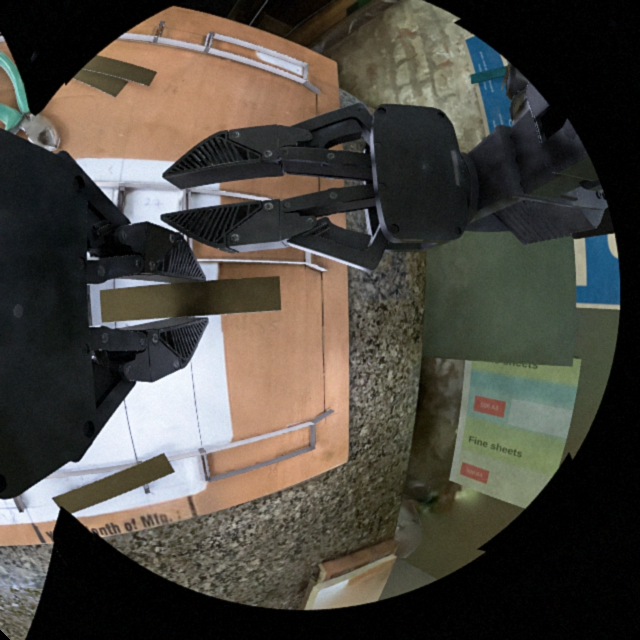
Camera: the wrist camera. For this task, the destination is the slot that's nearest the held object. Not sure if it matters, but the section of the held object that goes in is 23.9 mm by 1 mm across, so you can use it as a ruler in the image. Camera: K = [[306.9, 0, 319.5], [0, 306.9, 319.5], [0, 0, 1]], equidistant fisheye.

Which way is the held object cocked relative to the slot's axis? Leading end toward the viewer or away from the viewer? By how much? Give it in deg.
1° away
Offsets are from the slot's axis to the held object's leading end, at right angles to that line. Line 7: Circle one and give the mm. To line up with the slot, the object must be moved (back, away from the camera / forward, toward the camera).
Back, away from the camera, 6.0 mm
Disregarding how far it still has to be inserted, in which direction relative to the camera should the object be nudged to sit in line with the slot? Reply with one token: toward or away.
away
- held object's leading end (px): (100, 306)
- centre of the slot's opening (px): (89, 310)
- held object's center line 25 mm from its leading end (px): (130, 304)
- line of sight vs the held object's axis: 61°
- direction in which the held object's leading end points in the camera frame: [-0.98, 0.07, -0.21]
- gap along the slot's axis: 13.7 mm
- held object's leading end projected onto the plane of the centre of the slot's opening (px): (85, 308)
